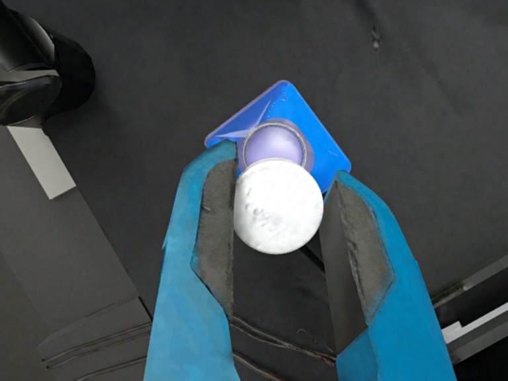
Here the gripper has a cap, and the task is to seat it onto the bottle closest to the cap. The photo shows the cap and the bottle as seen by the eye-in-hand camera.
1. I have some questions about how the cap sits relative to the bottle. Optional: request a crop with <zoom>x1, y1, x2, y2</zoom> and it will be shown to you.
<zoom>150, 40, 400, 290</zoom>
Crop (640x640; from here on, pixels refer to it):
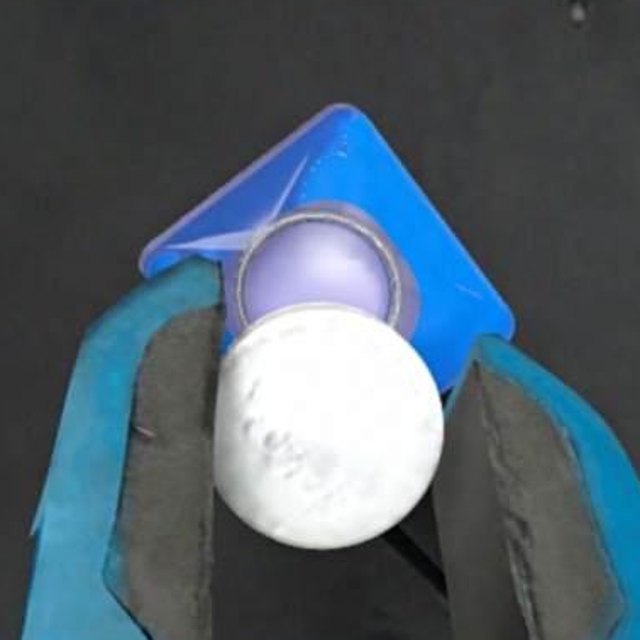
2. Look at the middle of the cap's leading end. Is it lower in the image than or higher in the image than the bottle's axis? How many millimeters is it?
lower, 21 mm
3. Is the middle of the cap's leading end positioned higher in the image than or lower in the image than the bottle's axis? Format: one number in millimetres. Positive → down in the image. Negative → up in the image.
21
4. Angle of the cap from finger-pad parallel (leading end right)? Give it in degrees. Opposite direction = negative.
5
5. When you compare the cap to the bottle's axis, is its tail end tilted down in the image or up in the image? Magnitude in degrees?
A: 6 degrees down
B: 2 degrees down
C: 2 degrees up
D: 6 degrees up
C
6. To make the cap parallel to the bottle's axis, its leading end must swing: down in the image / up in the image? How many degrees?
up, 2 degrees
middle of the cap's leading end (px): (317, 413)
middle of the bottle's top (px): (318, 294)
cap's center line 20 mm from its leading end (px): (320, 429)
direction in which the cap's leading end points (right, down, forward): [0.03, -0.10, 0.99]
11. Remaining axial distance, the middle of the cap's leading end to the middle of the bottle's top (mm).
Unclear from nearly end-on: roughly 18 to 38 mm. A side view would help.
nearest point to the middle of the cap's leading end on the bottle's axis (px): (320, 299)
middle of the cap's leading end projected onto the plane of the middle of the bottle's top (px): (316, 396)
